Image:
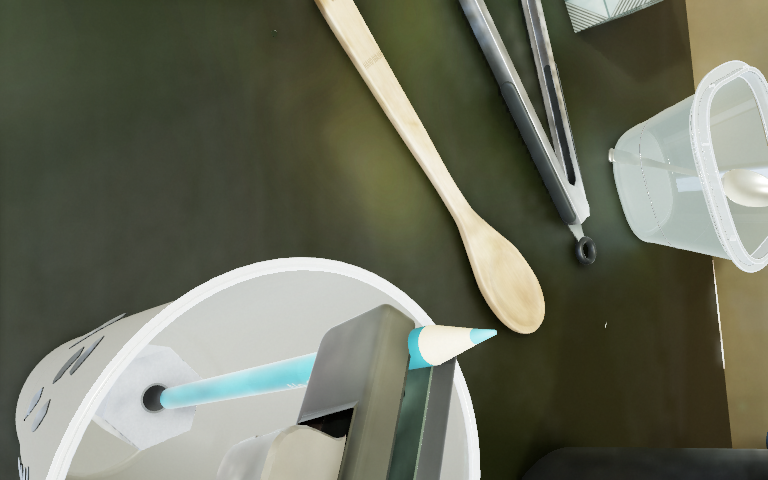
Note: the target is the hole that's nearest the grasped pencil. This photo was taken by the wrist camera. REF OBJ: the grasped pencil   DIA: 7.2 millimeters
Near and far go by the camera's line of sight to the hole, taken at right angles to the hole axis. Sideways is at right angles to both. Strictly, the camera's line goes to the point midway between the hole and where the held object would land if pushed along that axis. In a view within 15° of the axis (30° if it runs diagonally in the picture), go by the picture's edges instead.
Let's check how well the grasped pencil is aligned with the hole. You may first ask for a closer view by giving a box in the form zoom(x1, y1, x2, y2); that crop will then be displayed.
zoom(110, 340, 210, 440)
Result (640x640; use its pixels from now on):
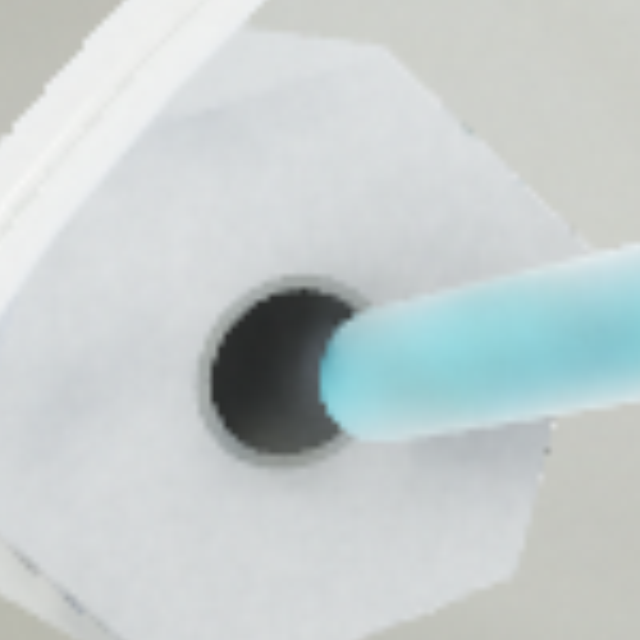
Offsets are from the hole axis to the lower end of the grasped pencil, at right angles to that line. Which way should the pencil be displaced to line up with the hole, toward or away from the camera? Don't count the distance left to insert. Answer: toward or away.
toward
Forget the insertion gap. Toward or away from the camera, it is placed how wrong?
Too far away from the camera
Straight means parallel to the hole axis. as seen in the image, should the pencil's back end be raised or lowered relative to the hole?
it should be lowered.
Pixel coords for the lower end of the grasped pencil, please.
(379, 375)
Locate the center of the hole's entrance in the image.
(294, 371)
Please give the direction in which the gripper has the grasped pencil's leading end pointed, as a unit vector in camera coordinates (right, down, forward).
[-0.61, 0.27, 0.75]
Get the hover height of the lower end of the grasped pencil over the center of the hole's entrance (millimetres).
9.0 mm
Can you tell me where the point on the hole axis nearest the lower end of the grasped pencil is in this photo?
(346, 389)
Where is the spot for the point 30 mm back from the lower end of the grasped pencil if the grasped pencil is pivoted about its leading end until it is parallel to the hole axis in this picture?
(587, 442)
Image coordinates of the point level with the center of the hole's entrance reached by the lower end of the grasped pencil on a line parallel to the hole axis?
(326, 357)
